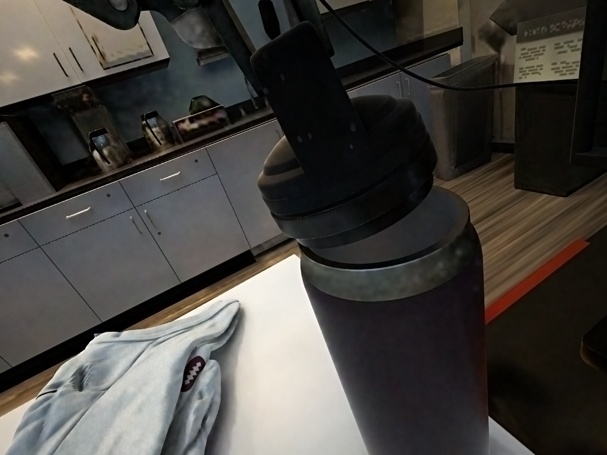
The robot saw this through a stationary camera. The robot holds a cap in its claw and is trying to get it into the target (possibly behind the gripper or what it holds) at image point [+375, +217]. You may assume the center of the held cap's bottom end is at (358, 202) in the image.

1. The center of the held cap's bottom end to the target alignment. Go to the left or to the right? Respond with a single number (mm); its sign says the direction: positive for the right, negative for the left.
6
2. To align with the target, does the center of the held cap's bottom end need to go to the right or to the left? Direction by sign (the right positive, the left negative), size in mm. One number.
6
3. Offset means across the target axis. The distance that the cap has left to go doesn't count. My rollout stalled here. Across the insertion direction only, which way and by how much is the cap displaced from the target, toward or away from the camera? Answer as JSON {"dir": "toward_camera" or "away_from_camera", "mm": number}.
{"dir": "away_from_camera", "mm": 5}
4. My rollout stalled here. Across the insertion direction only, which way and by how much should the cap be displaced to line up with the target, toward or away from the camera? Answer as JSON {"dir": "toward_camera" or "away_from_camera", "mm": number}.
{"dir": "toward_camera", "mm": 5}
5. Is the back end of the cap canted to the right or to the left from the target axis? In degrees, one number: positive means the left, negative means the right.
12
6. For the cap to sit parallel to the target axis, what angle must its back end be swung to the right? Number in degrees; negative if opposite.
12
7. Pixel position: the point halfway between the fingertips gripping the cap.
(293, 68)
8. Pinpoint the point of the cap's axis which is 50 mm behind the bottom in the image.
(309, 103)
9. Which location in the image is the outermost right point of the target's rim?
(454, 200)
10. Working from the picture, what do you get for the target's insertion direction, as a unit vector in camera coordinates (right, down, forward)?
[0.29, 0.85, 0.44]
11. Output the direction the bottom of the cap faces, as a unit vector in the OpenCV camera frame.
[0.47, 0.79, 0.38]
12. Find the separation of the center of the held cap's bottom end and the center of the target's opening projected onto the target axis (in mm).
8 mm
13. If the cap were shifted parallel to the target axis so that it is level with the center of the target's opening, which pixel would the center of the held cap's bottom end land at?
(361, 215)
